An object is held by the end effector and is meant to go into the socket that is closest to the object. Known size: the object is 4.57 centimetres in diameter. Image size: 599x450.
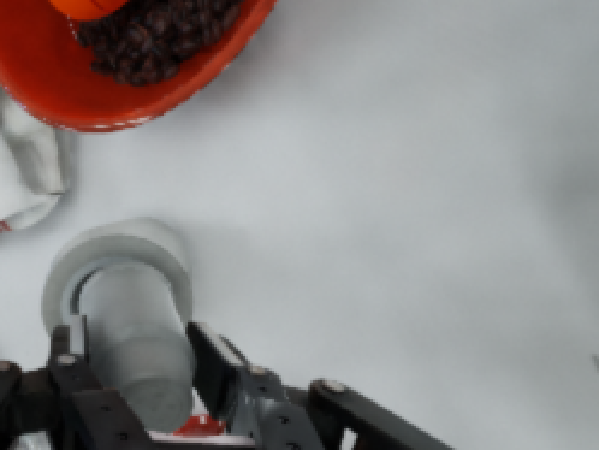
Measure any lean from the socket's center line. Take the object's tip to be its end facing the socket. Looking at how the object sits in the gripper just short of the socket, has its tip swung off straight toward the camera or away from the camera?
Its tip has swung 6° toward the camera.
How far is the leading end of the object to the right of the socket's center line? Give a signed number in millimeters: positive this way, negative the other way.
5.3
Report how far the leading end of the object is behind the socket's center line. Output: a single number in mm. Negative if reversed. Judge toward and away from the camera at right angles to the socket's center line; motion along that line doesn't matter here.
-3.5
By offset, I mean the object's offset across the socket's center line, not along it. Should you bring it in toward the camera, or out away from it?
Out away from it
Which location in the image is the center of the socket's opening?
(116, 309)
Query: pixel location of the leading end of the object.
(125, 303)
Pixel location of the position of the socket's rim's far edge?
(124, 350)
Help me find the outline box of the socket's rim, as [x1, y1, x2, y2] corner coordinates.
[69, 265, 162, 350]
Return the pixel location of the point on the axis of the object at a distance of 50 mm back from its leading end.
(141, 368)
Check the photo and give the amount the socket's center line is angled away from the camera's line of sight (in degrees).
24 degrees
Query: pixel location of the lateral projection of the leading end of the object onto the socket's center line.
(116, 311)
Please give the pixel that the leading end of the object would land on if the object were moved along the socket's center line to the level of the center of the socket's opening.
(125, 300)
